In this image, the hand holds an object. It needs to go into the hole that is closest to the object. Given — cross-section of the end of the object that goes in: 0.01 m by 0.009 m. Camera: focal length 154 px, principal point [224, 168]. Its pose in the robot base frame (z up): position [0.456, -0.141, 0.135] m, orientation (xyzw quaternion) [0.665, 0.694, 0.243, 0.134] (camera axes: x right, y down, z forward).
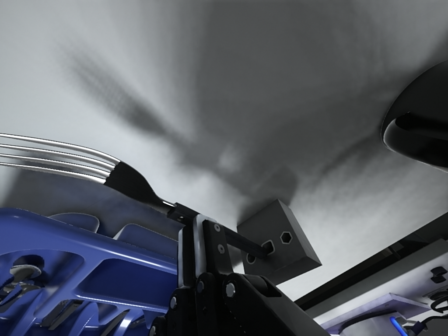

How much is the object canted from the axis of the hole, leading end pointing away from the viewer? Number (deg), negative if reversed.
+1
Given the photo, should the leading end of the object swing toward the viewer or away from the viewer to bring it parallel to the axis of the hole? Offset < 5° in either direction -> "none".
none
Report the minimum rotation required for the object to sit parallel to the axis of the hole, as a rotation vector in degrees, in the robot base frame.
[1, -1, 1]
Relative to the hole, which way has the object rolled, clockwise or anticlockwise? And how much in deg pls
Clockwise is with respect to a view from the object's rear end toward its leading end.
Hard to tell from this view: probably between 20° clockwise and 8° anticlockwise. I'd look again from closer, or from another side.
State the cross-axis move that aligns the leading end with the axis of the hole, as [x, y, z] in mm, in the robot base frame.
[-5.4, 4.4, -3.2]
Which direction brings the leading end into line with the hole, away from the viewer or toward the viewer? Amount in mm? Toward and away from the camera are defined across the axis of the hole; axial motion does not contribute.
Toward, 2.2 mm
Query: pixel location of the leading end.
[263, 254]
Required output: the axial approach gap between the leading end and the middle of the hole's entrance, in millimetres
1.1 mm
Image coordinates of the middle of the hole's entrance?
[267, 247]
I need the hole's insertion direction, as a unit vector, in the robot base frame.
[0.63, 0.78, 0.00]
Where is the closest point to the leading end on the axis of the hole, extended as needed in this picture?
[267, 247]
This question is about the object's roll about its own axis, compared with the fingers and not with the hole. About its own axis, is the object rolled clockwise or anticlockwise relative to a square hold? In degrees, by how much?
Unclear from this view: probably between 17° clockwise and 11° anticlockwise. I'd look again from closer, or from another side.
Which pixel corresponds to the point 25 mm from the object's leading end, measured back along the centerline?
[247, 246]
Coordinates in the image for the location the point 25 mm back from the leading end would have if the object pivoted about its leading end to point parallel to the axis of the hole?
[247, 246]
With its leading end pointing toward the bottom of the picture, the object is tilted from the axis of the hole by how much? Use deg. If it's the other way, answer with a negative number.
0
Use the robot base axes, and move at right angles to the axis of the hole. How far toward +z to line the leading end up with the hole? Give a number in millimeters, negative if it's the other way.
-3.2
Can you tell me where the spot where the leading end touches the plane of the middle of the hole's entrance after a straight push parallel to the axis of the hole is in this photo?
[263, 254]
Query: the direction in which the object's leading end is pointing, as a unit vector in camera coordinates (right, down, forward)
[0.71, 0.54, 0.46]
